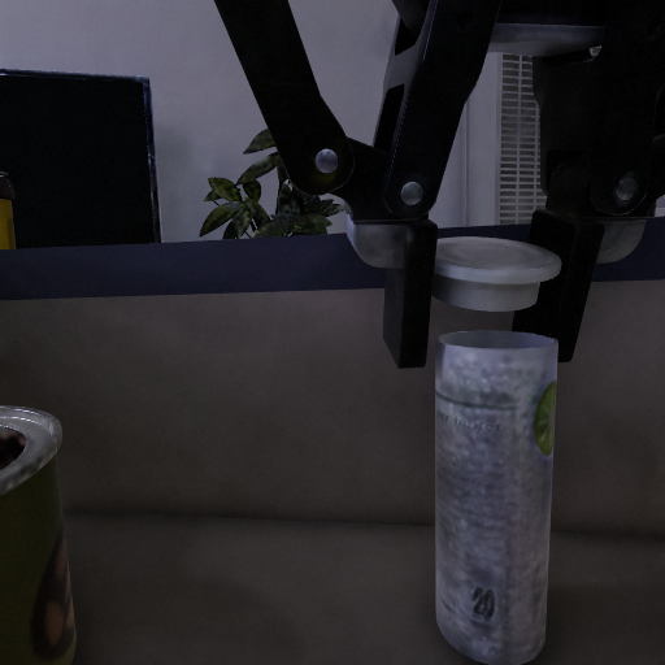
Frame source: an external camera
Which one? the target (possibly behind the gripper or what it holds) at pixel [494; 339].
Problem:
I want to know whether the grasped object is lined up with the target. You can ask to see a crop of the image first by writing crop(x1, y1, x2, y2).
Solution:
crop(370, 240, 590, 460)
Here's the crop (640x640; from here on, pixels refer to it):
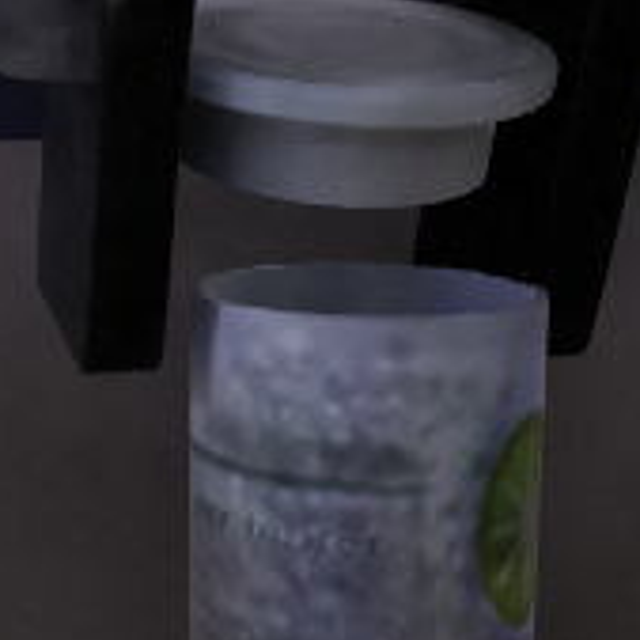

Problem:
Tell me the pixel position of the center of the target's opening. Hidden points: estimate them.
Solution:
(362, 288)

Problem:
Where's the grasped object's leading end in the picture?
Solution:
(323, 151)

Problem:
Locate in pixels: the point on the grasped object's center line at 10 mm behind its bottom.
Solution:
(338, 42)

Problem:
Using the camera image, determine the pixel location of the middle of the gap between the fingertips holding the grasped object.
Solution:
(297, 329)

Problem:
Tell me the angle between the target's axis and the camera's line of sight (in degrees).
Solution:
81°

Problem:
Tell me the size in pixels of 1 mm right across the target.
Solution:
12.0

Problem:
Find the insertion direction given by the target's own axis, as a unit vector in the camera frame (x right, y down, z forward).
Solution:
[0.03, 0.99, 0.15]

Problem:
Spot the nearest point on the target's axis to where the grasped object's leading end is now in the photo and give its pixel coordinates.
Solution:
(364, 153)

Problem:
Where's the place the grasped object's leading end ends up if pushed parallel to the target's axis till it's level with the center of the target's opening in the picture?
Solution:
(321, 281)

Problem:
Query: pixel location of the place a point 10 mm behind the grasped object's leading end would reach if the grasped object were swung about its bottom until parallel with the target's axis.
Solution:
(325, 39)

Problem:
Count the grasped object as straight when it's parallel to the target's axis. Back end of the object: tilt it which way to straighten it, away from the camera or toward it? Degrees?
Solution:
Away from the camera, 14°

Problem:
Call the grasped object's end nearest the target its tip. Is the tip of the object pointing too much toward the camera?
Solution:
No

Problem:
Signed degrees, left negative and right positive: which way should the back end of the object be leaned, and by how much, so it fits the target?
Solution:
-7°

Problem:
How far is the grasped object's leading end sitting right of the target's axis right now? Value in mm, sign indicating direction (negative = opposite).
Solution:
-3.5

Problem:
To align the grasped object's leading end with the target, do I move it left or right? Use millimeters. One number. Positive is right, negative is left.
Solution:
3.5

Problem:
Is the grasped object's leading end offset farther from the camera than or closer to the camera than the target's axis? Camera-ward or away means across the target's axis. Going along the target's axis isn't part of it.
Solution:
farther

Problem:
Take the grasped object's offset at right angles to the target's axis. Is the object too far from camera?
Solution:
Yes
